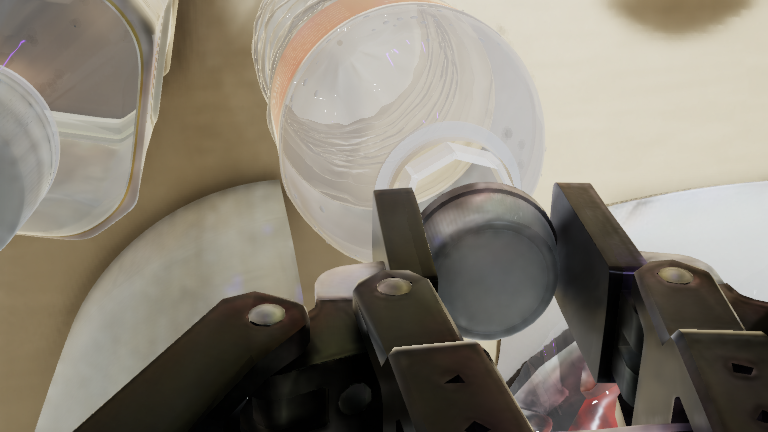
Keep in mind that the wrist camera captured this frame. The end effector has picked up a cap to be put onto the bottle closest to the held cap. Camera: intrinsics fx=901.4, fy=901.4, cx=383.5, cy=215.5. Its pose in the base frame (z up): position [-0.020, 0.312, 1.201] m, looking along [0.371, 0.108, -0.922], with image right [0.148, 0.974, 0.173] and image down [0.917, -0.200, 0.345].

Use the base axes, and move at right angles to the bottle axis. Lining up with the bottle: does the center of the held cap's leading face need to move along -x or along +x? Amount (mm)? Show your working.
Move right ≈ -3.2 mm, along [0.15, 0.99, 0.00]
Move toward the bottom of the picture ≈ -7.1 mm, along [0.99, -0.15, 0.00]
x: -3.2 × 0.15 + -7.1 × 0.99 = -7.5 mm
Answer: -x, 7.5 mm
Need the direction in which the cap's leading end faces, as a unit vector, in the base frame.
[-0.06, 0.10, -0.99]
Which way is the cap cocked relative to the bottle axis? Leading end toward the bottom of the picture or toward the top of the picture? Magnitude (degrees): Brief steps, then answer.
Leading end at (480, 253)
10 mm back along its center line: (490, 278)
If it were straight, that would be at (495, 274)
The difference has a component of 3.6 px toward the bottom of the picture
At about 5.0 px/mm, that's 3.6 / 5.0 = 0.7 mm
Its rear end leans asin(0.7 / 10) = 4° that way, so its leading end points toward the top of the picture
Answer: up, 4°
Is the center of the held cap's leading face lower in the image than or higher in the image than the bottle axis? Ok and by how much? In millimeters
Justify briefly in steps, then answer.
Leading end at (480, 253), bottle at (459, 212)
Gap along the axis ≈ 4.3 mm
Pushed straight on, it lands at (474, 245)
Its miss has a component of 33.7 px toward the bottom of the picture
Scale that way ≈ 4.76 px/mm
Offset = 33.7 / 4.76 = 7.1 mm
Answer: lower, 7.1 mm
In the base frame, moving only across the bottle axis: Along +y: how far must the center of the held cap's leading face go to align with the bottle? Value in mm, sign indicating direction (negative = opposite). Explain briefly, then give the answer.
Move right ≈ -3.2 mm, along [0.15, 0.99, 0.00]
Move toward the bottom of the picture ≈ -7.1 mm, along [0.99, -0.15, 0.00]
y: -3.2 × 0.99 + -7.1 × -0.15 = -2.1 mm
Answer: -2.1
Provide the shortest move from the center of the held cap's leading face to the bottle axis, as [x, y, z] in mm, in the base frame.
[-7.5, -2.1, 0.0]
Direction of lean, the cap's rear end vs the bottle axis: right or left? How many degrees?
left, 5°
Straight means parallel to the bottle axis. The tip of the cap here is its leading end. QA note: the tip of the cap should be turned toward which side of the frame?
Left
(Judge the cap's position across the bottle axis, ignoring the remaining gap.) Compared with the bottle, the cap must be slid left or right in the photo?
Left
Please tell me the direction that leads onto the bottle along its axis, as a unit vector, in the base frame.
[0.00, 0.00, -1.00]
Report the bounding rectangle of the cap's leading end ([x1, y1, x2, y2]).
[404, 181, 555, 320]
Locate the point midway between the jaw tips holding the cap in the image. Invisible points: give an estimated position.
(477, 232)
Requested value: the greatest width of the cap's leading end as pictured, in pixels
153 px
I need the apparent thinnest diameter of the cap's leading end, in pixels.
135 px
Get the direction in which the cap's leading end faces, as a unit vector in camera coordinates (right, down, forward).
[-0.08, -0.42, 0.91]
